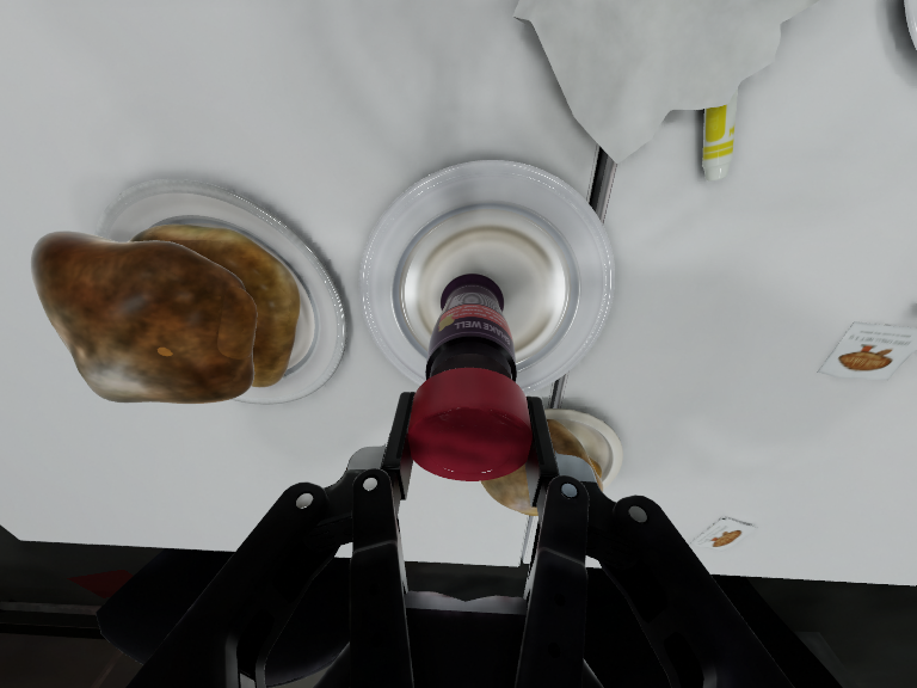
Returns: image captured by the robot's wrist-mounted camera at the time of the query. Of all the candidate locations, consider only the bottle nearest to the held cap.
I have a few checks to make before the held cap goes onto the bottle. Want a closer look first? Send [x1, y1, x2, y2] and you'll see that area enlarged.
[340, 280, 530, 470]
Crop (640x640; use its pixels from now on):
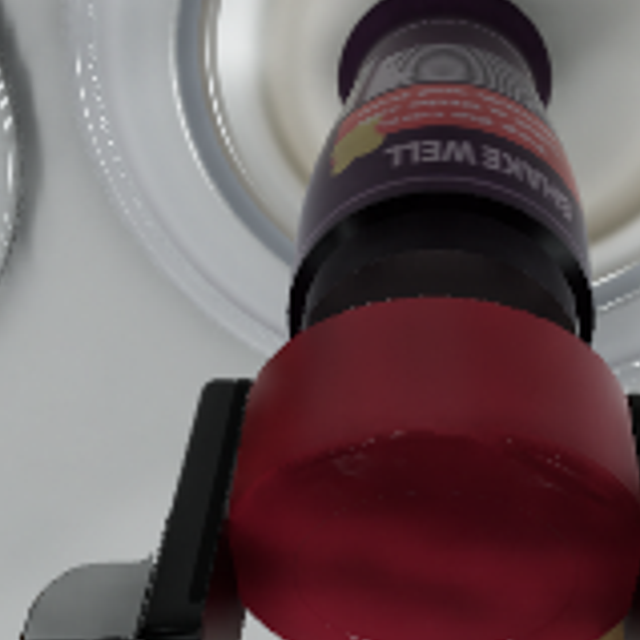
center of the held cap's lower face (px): (436, 435)
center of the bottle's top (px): (439, 371)
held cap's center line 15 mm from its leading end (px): (435, 534)
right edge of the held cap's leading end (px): (629, 438)
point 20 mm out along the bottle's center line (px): (437, 468)
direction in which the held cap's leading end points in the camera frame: [0.03, -0.63, 0.78]
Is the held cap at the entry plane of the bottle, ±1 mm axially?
no
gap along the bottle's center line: 19.3 mm
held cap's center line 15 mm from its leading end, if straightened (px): (434, 521)
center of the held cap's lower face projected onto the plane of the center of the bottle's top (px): (437, 344)
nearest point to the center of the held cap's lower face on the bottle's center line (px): (437, 464)
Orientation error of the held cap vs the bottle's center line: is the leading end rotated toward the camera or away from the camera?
toward
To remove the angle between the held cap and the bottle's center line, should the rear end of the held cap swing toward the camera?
yes
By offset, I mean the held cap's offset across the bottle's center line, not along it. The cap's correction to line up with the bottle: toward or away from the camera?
Away
